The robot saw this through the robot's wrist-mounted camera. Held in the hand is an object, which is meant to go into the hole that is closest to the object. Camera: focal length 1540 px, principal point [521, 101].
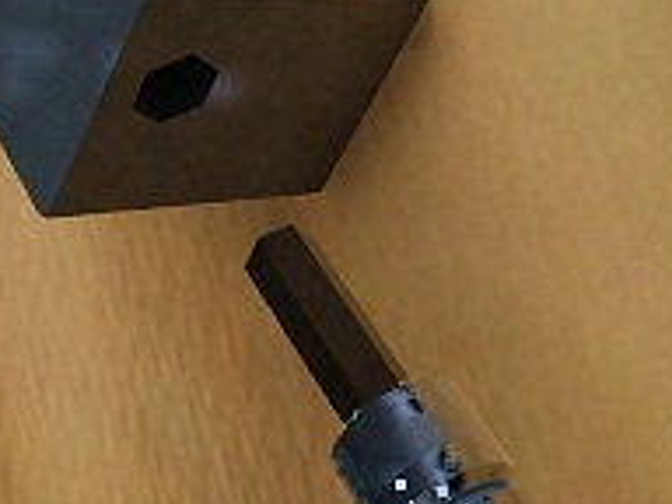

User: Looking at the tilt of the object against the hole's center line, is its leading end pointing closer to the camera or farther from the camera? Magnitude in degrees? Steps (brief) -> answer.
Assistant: Leading end at [274, 246]
20 mm back along its center line: [379, 404]
If it were straight, that would be at [382, 412]
The difference has a component of 7.4 px closer to the camera
At about 4.76 px/mm, that's 7.4 / 4.76 = 1.6 mm
Its rear end leans asin(1.6 / 20) = 5° that way, so its leading end points farther from the camera
Final answer: 5° farther
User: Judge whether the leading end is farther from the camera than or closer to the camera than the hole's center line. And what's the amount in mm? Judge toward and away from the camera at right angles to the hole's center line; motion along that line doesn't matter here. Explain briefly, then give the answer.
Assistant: Leading end at [274, 246], hole at [175, 89]
Gap along the axis ≈ 20.0 mm
Pushed straight in, it lands at [180, 102]
Its miss has a component of 13.3 px farther from the camera
Scale that way ≈ 6.21 px/mm
Offset = 13.3 / 6.21 = 2.1 mm
Final answer: 2.1 mm farther
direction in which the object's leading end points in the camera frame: [-0.54, -0.63, 0.56]
